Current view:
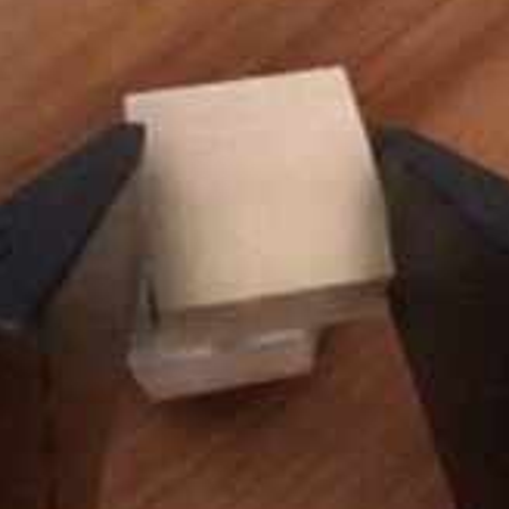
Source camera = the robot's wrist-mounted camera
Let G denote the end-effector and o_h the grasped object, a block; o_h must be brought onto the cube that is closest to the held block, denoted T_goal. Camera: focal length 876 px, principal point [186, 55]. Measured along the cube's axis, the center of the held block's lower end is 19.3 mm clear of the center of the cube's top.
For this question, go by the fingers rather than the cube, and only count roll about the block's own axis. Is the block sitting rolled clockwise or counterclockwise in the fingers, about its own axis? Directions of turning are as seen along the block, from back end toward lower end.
Counterclockwise

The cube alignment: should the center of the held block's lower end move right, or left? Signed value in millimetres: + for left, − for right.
+6

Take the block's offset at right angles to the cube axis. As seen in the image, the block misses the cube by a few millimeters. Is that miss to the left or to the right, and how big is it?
To the right, 6 mm

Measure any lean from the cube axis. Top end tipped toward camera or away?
away

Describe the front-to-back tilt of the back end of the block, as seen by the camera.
Leaning away from the camera

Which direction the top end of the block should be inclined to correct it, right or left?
It should be inclined to the left.

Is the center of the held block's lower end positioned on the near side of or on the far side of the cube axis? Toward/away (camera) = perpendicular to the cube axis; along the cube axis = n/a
Near side

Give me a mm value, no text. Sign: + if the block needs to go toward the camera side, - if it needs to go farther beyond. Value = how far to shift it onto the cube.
-3

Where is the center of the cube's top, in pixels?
[208, 257]

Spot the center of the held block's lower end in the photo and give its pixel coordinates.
[248, 229]

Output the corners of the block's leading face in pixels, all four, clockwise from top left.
[127, 150], [326, 122], [383, 316], [156, 354]

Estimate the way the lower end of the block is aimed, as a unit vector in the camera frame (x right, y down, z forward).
[-0.02, 0.55, 0.83]

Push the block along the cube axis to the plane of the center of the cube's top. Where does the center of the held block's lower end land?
[249, 270]

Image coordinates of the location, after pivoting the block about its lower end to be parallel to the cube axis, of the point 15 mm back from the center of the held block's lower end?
[247, 187]
